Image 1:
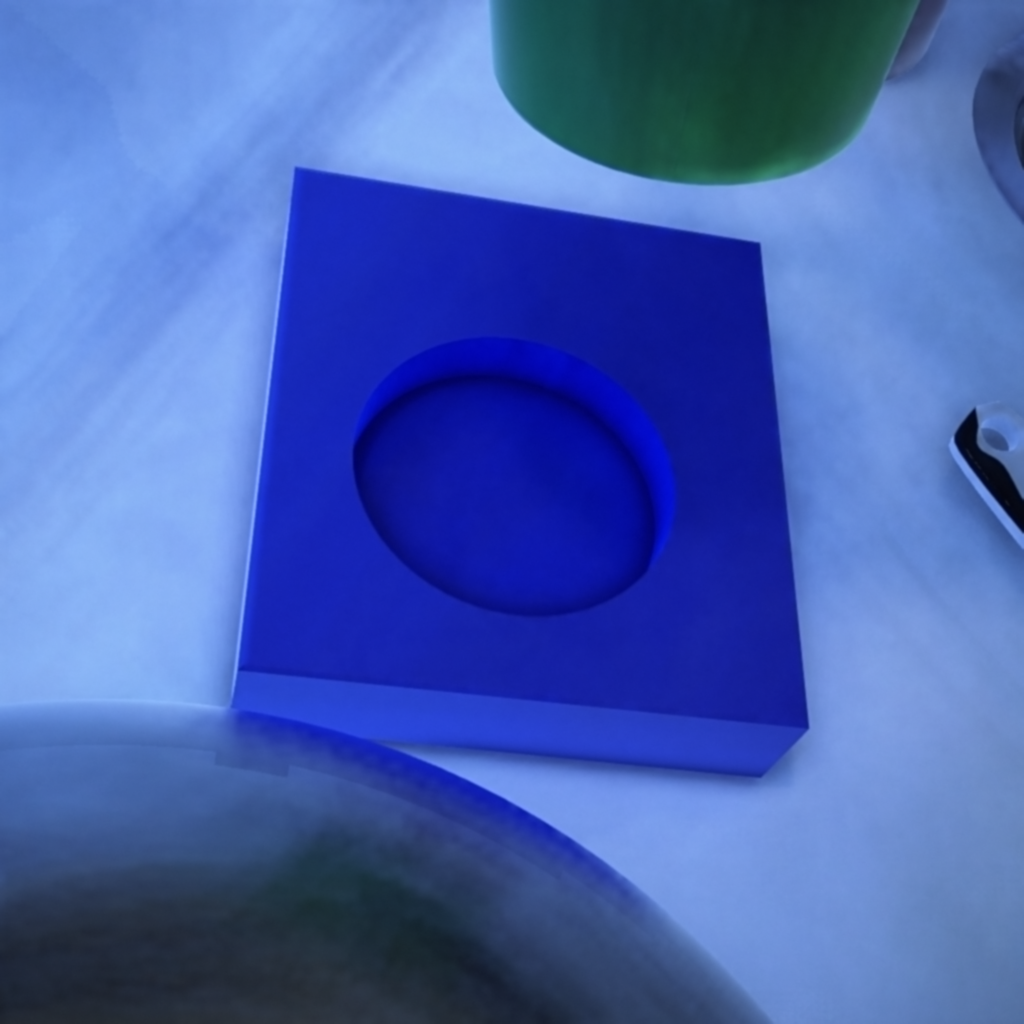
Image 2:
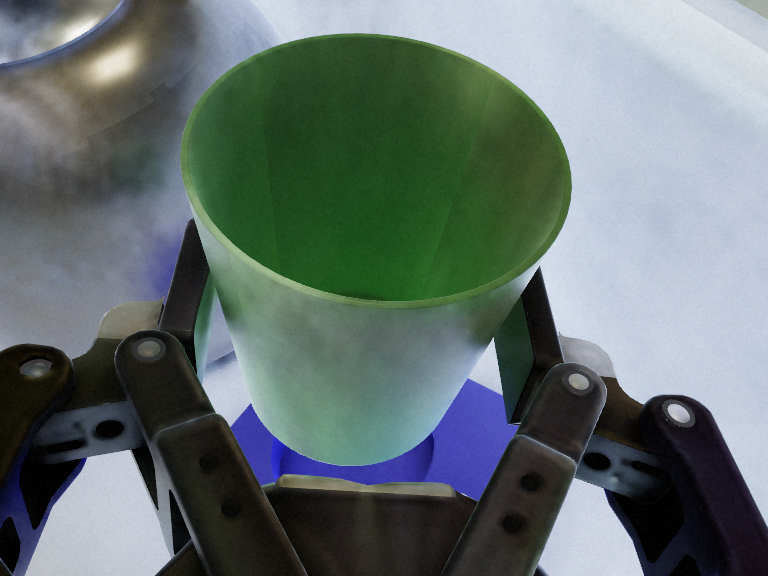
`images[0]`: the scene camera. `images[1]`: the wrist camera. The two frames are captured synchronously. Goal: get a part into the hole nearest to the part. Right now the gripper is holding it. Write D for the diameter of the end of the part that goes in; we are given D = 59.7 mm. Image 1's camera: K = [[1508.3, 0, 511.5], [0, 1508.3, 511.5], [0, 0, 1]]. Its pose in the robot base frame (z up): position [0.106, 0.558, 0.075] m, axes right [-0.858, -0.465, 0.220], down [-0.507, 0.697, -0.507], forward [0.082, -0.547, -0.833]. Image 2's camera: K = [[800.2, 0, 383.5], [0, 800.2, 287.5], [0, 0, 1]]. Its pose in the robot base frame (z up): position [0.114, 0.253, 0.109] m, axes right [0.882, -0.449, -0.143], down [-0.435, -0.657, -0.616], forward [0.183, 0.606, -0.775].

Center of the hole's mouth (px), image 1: (517, 469)
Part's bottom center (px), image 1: (678, 85)
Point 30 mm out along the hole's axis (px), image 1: (556, 375)
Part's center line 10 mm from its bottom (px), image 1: (689, 24)
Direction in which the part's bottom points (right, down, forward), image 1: [-0.08, 0.69, 0.72]
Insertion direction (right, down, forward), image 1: [-0.22, 0.51, 0.83]
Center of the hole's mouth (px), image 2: (351, 446)
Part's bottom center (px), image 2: (349, 374)
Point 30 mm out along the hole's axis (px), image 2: (336, 405)
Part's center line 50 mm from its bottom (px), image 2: (365, 260)
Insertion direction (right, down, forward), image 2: [0.14, 0.62, 0.77]
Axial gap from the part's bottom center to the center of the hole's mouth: 77.1 mm
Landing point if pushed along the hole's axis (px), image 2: (388, 490)
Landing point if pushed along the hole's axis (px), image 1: (554, 380)
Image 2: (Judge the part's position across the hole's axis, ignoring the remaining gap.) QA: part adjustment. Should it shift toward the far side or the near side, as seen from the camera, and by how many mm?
Far side, 21.8 mm
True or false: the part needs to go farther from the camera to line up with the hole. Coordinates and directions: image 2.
True
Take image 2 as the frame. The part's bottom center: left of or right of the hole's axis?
Right
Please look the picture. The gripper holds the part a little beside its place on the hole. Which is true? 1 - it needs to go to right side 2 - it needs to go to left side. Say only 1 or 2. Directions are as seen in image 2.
2
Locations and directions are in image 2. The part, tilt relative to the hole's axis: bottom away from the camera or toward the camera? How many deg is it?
Away, 5°
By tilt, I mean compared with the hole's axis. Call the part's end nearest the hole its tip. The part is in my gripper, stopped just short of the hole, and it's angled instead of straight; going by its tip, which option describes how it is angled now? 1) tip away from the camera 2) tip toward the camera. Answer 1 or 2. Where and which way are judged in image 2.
1
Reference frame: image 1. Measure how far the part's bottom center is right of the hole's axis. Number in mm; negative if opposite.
0.1
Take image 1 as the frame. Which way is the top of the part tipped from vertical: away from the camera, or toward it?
away
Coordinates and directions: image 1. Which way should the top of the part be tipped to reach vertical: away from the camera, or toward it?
toward
